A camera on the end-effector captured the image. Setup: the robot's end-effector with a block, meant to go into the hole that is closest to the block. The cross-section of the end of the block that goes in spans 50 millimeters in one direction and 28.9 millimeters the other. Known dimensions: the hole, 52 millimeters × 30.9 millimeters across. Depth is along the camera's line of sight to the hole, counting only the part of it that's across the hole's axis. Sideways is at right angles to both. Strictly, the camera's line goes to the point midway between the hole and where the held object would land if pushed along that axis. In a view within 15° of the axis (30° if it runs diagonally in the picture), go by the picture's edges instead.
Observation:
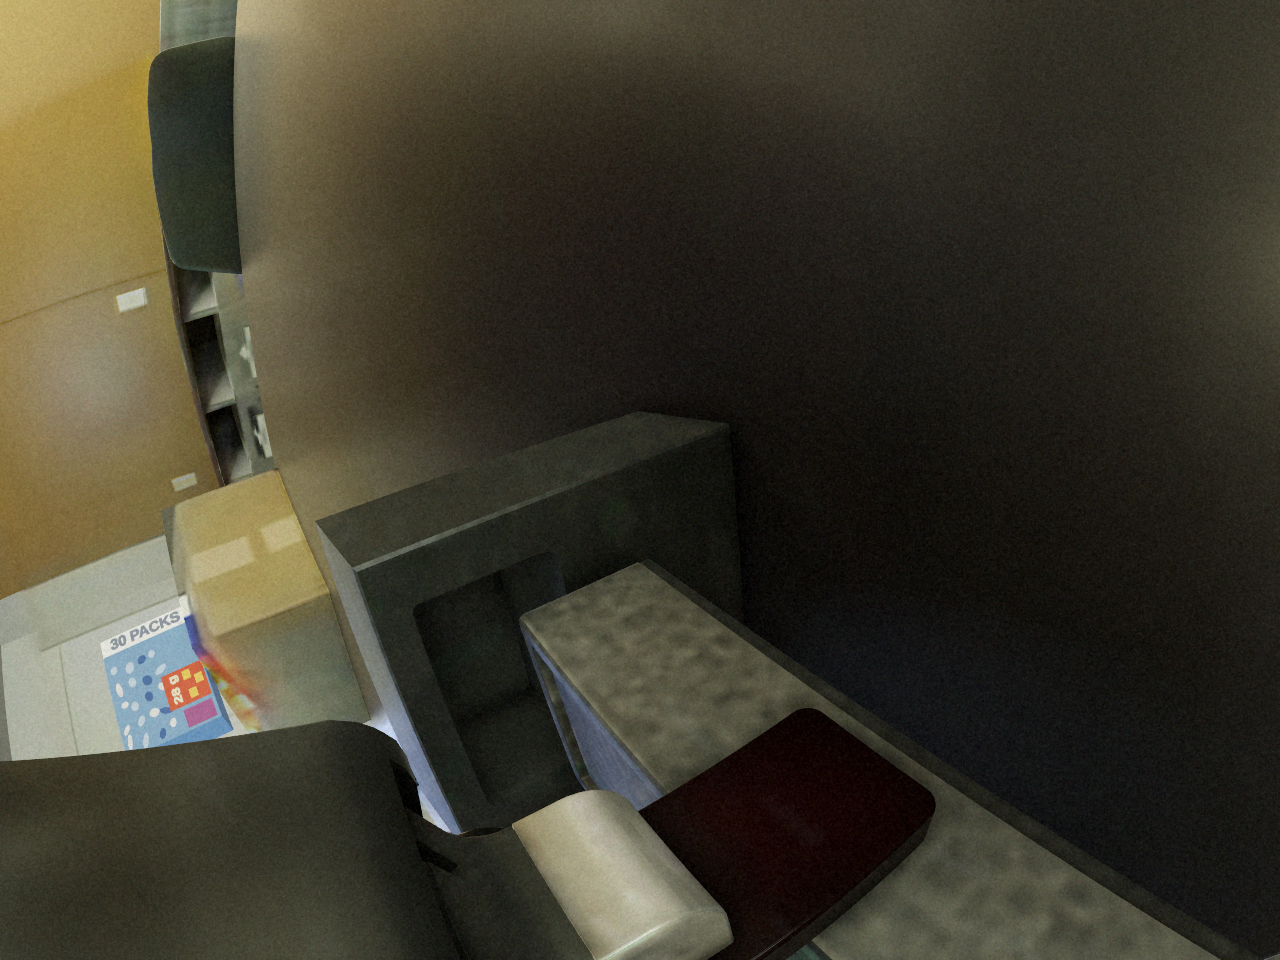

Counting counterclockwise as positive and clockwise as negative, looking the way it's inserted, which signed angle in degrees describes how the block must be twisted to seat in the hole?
-4°
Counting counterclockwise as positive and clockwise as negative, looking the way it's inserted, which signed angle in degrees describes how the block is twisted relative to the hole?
4°
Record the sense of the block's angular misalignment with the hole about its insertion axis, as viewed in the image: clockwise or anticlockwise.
anticlockwise
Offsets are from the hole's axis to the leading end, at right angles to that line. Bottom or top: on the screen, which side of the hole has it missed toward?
top
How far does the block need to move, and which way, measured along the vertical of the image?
13 mm toward the bottom
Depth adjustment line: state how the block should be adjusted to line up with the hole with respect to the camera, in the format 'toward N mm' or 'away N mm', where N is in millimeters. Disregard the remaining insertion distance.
toward 12 mm
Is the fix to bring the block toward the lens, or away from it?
Toward the lens, 12 mm.
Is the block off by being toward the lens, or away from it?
Away from the lens, 12 mm.
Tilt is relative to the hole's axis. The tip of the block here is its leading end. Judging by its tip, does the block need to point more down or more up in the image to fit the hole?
down
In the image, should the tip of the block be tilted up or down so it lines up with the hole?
down
